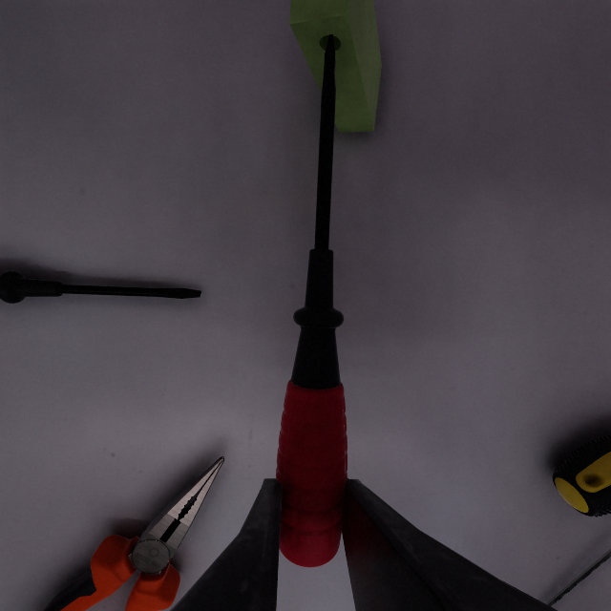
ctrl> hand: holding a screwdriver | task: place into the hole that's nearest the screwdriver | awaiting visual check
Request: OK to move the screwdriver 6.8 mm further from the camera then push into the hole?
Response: No. Tilt the screwdriver's back end 4° to the left, pivoting on its leading end. Then make that move, and slide it straight in.
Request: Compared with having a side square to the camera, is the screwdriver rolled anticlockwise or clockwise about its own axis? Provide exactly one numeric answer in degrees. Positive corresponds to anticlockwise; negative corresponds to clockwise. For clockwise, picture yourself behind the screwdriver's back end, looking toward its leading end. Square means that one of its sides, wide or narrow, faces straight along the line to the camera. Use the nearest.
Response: 5
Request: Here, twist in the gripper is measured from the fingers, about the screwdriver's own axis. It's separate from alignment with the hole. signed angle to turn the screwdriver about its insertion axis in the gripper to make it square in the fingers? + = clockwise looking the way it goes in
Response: +12°
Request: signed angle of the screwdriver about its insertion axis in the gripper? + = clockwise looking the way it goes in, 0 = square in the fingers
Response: -12°
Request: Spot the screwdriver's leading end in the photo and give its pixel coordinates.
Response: [331, 35]
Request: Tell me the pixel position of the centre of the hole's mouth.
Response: [330, 43]
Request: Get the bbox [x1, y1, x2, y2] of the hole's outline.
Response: [319, 35, 340, 51]
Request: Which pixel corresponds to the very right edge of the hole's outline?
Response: [340, 44]
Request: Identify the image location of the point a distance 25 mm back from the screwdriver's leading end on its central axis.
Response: [327, 118]
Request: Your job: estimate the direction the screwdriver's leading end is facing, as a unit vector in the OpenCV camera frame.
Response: [0.04, -1.00, -0.05]
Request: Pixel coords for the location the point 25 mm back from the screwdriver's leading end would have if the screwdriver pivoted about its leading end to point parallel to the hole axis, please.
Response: [322, 119]
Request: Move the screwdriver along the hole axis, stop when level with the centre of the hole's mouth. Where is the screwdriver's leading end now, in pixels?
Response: [332, 27]
